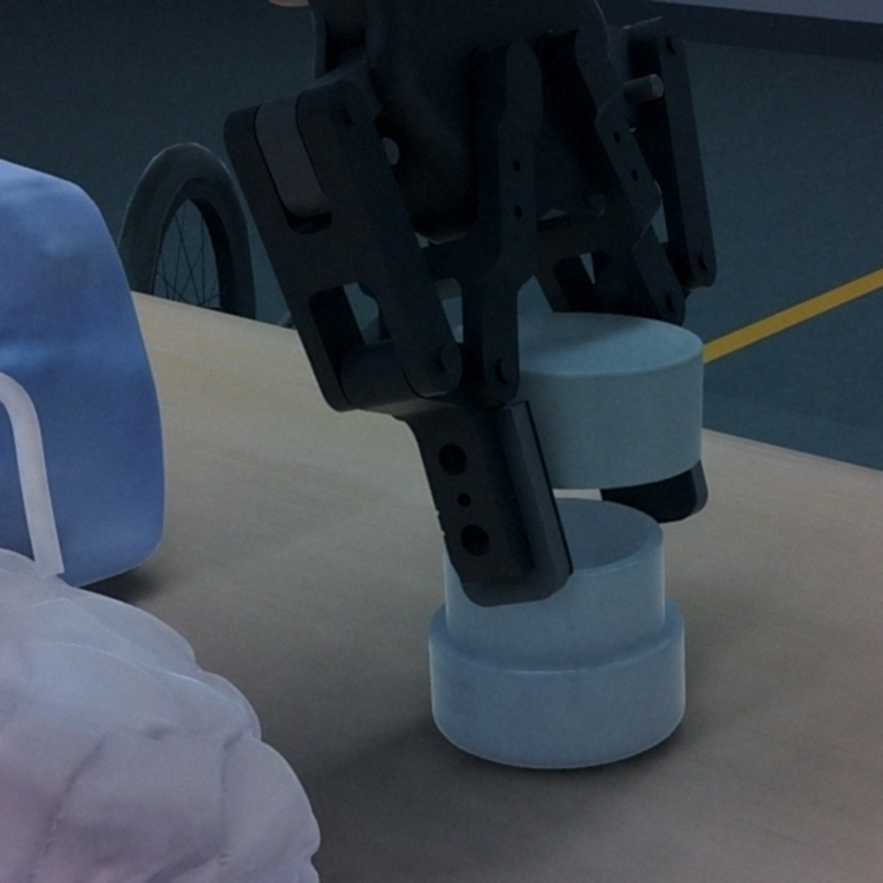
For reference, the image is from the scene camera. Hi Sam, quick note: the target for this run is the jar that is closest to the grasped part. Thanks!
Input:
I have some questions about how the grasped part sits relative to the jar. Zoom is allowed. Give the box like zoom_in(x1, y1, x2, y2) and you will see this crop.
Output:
zoom_in(360, 180, 800, 620)
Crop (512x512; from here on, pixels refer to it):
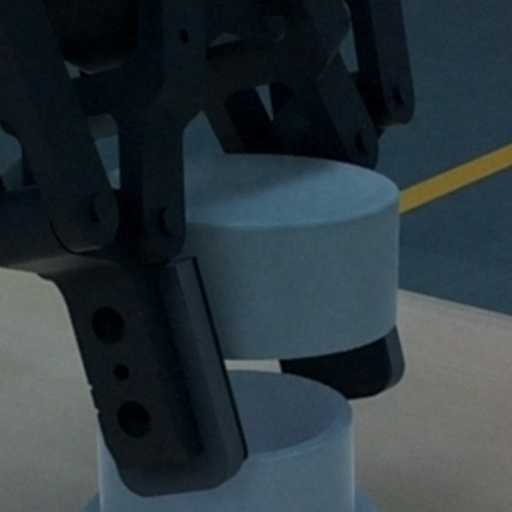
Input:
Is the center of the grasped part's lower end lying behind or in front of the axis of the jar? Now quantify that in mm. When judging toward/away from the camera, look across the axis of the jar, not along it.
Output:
Behind, 10.6 mm
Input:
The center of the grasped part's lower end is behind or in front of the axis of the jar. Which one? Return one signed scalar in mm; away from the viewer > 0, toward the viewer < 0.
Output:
10.6
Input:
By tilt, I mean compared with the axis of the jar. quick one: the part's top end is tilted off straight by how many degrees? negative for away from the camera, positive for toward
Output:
-4°
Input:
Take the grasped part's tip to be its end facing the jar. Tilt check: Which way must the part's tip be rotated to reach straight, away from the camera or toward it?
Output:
The tip must be rotated 4° away from the camera.
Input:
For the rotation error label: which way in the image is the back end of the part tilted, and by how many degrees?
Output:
Right, 2°
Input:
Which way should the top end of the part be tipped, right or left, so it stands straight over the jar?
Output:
It should be tipped left.
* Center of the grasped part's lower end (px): [242, 316]
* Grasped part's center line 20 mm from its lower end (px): [243, 204]
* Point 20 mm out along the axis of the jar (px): [220, 303]
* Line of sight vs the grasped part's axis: 74°
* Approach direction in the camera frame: [0.05, 0.94, 0.33]
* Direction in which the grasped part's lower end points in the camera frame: [0.01, 0.96, 0.27]
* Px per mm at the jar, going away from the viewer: 2.1
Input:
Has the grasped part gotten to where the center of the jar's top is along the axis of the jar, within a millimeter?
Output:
No
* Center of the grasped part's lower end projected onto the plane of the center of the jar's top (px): [244, 390]
